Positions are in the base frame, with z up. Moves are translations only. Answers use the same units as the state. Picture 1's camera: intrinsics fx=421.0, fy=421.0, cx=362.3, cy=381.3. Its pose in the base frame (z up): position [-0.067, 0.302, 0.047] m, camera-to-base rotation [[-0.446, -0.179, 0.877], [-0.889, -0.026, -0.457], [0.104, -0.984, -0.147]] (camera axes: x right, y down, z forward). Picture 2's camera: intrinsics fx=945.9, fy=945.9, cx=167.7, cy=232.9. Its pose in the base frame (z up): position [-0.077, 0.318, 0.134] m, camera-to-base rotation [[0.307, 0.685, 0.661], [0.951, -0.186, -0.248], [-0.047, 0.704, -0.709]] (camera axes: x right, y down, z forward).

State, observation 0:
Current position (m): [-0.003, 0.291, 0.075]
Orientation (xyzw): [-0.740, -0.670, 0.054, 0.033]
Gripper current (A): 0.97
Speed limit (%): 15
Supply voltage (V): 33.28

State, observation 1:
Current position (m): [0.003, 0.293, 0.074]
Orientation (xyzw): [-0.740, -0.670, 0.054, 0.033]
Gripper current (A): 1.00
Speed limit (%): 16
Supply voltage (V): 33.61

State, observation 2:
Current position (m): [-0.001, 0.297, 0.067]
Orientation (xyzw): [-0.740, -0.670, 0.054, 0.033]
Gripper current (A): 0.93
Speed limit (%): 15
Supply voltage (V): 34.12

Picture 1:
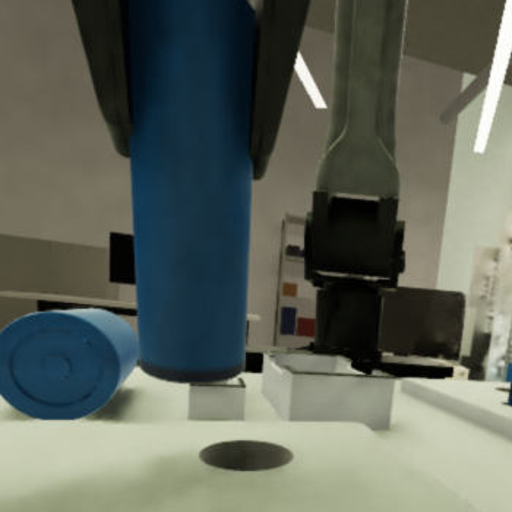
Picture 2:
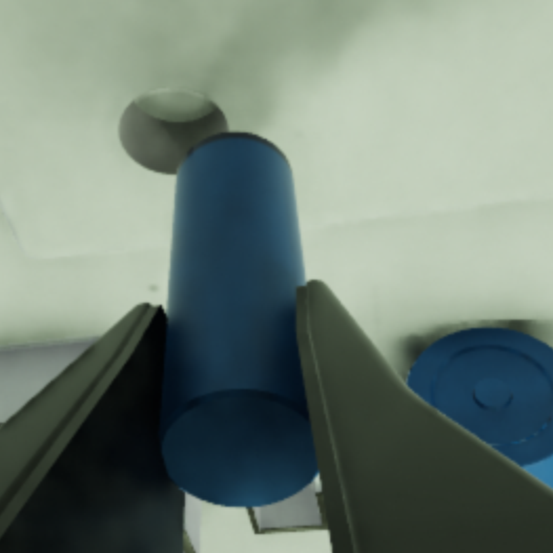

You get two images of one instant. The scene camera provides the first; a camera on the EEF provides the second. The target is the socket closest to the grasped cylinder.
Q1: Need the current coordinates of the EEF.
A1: [-0.001, 0.297, 0.067]

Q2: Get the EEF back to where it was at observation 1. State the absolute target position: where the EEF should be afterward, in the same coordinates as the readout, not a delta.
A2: [0.003, 0.293, 0.074]

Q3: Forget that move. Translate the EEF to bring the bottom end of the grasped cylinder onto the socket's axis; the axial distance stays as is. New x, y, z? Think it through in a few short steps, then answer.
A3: Now at [-0.001, 0.297, 0.067]
Move by [0.002, -0.010, 0.000]
x: -0.001 + 0.002 = 0.001
y: 0.297 - 0.010 = 0.287
z: 0.067 + 0.000 = 0.067
Answer: [0.001, 0.287, 0.067]

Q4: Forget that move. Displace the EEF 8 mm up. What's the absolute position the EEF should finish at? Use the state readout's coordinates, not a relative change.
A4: [-0.001, 0.297, 0.075]
